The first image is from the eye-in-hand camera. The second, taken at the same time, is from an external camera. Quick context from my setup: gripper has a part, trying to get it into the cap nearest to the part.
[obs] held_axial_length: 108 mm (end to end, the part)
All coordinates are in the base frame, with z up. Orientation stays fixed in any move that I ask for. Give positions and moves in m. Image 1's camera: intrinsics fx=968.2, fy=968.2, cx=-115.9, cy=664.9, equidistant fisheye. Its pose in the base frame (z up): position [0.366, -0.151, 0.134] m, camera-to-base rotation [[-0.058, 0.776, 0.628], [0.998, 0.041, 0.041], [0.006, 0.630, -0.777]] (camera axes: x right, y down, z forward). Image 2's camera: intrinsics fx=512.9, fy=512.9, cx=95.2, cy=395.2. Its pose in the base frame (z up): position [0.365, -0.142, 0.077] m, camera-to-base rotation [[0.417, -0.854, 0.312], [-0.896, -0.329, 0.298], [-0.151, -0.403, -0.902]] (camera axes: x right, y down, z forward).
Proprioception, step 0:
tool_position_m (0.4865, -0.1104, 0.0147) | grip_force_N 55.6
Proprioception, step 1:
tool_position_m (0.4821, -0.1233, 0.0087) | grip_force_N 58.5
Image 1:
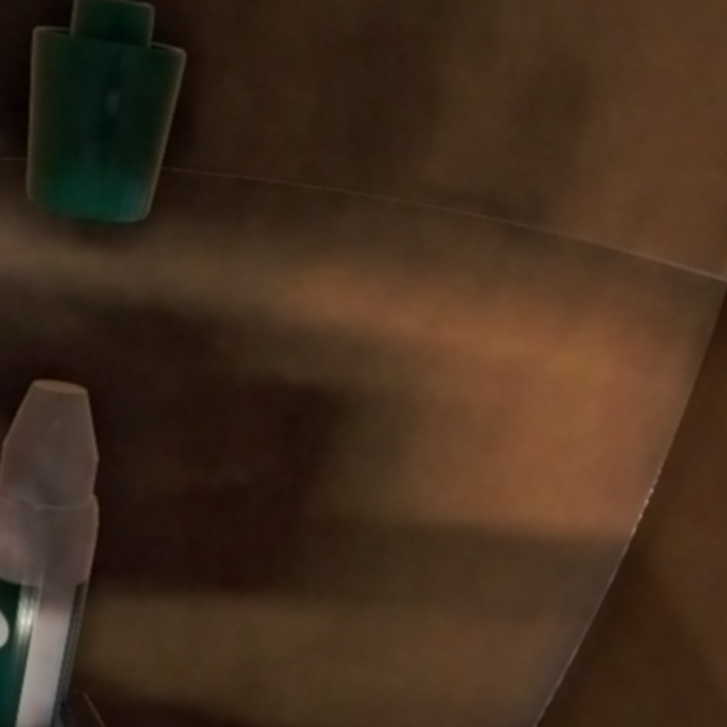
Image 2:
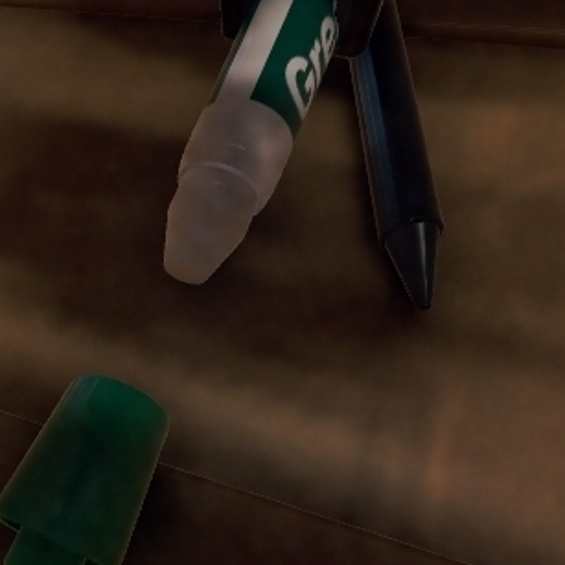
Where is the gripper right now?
(0.4821, -0.1233, 0.0087)

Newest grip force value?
58.5 N

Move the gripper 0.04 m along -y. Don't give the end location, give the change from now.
(0.0000, -0.0400, 0.0000)

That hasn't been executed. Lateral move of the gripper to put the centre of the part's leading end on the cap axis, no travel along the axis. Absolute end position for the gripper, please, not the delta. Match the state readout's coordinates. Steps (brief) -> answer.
Now at (0.4821, -0.1233, 0.0087)
Move by (0.0001, -0.0007, 0.0026)
x: 0.4821 + 0.0001 = 0.4822
y: -0.1233 - 0.0007 = -0.1240
z: 0.0087 + 0.0026 = 0.0113
So: (0.4822, -0.1240, 0.0113)
